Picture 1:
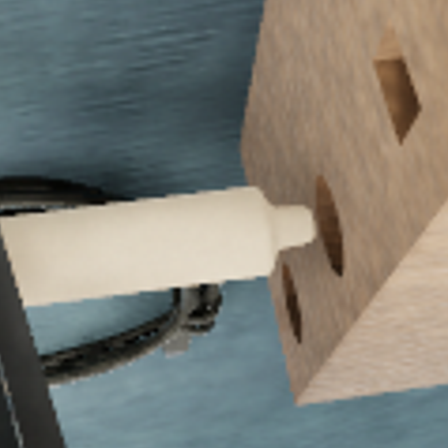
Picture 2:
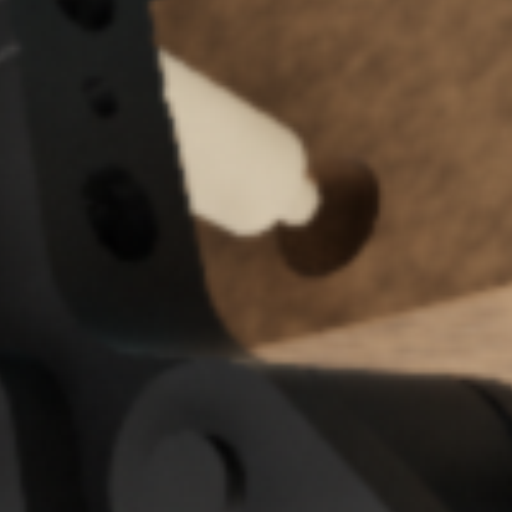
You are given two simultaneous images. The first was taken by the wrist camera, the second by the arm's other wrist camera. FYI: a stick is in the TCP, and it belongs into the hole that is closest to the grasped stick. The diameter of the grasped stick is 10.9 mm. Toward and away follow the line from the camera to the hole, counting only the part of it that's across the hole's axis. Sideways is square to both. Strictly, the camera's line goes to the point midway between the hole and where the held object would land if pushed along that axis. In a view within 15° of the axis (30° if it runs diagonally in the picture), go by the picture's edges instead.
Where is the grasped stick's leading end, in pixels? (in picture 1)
(312, 223)
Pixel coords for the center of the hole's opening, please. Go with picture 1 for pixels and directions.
(328, 224)
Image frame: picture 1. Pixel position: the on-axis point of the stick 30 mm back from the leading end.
(81, 252)
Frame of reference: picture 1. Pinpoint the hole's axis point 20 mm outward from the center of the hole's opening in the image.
(174, 245)
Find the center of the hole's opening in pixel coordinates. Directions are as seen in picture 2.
(327, 215)
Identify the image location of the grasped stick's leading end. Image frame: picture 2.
(304, 205)
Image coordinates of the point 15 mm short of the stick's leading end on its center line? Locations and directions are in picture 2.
(200, 146)
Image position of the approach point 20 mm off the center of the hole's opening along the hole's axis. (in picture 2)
(185, 138)
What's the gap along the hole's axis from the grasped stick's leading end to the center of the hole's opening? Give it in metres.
0.002 m
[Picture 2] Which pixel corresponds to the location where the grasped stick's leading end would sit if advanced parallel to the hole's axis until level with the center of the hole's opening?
(316, 212)
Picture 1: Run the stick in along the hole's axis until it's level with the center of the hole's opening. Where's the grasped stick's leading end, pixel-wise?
(325, 221)
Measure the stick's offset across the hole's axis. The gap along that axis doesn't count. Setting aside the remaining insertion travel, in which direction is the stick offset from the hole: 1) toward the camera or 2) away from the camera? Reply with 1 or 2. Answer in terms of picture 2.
2
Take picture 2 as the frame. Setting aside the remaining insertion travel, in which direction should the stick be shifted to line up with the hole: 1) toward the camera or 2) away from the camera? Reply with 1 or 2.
1
